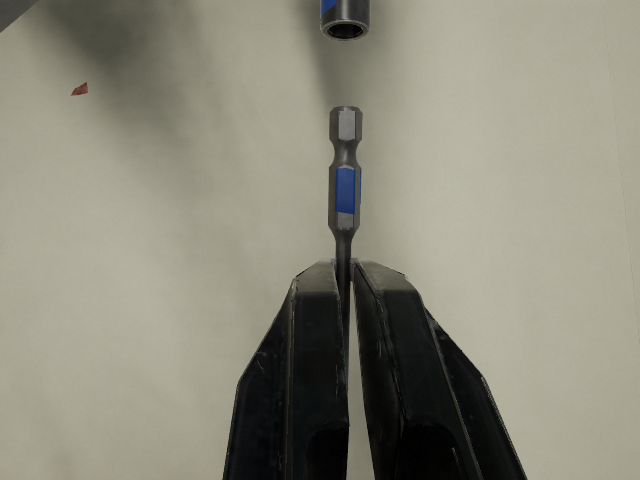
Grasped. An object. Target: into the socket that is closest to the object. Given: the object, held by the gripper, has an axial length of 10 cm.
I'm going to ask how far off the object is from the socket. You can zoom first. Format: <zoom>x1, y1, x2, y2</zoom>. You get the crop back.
<zoom>180, 0, 490, 310</zoom>
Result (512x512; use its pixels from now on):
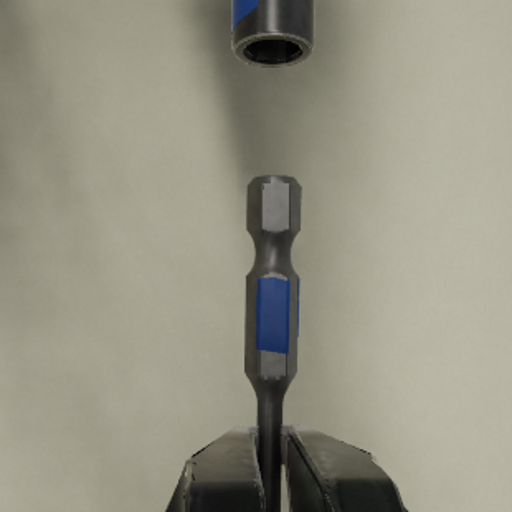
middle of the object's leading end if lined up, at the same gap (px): [271, 171]
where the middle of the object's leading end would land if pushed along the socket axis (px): [276, 60]
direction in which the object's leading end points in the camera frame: [0.01, -0.99, -0.16]
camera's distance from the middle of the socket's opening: 10.7 cm
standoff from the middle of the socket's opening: 14.9 mm

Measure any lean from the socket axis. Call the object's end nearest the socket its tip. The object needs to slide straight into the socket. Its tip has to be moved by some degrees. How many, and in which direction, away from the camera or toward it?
7.6 degrees, away from the camera.

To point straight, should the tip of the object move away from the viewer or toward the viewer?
away
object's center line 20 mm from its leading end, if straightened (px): [272, 332]
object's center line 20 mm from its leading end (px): [271, 332]

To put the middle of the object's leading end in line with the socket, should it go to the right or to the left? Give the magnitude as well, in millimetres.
0.4 mm left

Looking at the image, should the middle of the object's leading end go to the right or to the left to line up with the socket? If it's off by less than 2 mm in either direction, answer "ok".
ok

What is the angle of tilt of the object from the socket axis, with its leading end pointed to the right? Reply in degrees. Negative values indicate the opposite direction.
0.2

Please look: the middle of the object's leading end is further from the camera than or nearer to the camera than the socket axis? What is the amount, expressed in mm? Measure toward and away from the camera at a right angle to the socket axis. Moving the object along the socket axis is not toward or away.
2.8 mm further

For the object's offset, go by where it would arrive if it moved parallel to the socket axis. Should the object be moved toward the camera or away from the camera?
toward the camera
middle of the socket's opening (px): [273, 52]
